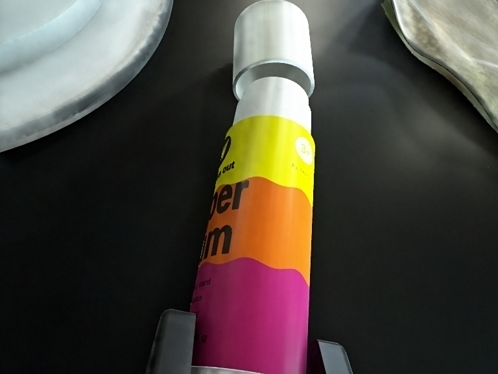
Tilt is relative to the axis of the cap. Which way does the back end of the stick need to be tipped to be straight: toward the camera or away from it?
The back end needs to be tipped away from the camera.

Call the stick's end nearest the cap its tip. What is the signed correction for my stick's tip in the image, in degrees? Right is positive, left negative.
-7°

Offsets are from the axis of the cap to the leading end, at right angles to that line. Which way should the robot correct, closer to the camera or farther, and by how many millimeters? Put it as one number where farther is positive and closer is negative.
+3.0 mm

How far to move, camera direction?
3.0 mm away from the camera.

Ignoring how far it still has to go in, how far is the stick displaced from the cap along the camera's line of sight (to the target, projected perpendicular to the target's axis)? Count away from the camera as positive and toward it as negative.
-3.0 mm
